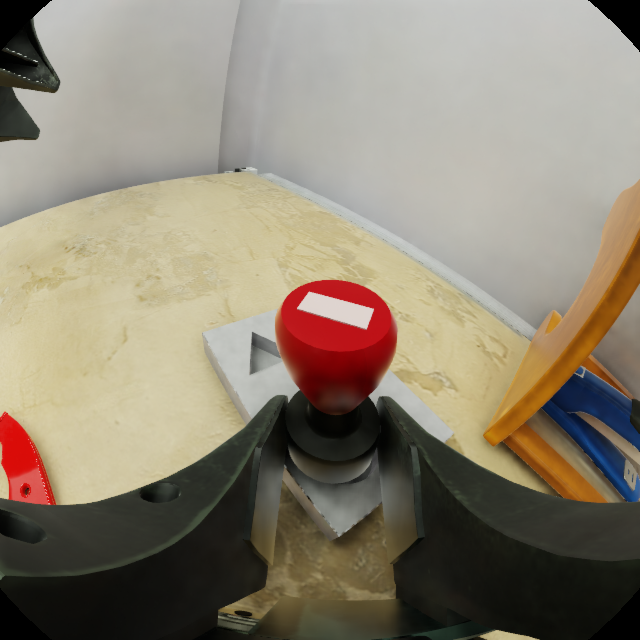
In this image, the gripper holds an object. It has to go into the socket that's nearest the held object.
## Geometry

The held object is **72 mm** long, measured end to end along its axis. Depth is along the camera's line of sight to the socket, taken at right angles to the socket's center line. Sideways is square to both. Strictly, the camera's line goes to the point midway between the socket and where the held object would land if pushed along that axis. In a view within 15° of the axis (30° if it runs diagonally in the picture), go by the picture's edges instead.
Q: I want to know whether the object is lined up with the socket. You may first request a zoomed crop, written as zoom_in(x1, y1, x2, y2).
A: zoom_in(160, 240, 470, 550)
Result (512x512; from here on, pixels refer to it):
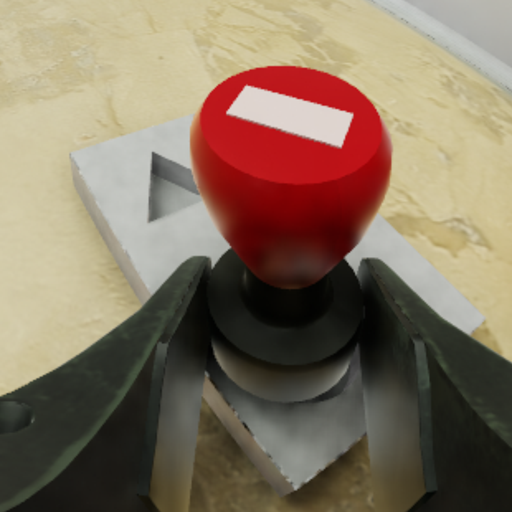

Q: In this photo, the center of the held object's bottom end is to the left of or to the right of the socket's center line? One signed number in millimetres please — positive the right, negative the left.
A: -3.6

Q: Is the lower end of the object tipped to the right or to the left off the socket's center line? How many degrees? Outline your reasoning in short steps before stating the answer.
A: Lower end at (281, 336)
50 mm back along its center line: (280, 212)
If it were straight, that would be at (337, 220)
The difference has a component of 53.6 px to the left
At about 5.41 px/mm, that's 53.6 / 5.41 = 9.9 mm
Its top leans asin(9.9 / 50) = 11° that way, so its lower end points to the right
So: right, 11°

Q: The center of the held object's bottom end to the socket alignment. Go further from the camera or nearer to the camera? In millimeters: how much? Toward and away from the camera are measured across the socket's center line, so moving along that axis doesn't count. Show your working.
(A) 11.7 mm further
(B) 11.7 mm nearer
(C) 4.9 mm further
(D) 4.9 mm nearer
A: Lower end at (281, 336), socket at (296, 336)
Gap along the axis ≈ 4.9 mm
Pushed straight in, it lands at (277, 343)
Its miss has a component of 15.3 px nearer to the camera
Scale that way ≈ 3.15 px/mm
Offset = 15.3 / 3.15 = 4.9 mm
So: C

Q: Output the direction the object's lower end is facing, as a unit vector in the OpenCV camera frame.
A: [0.03, 0.78, 0.62]

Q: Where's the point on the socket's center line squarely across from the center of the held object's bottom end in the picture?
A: (300, 328)
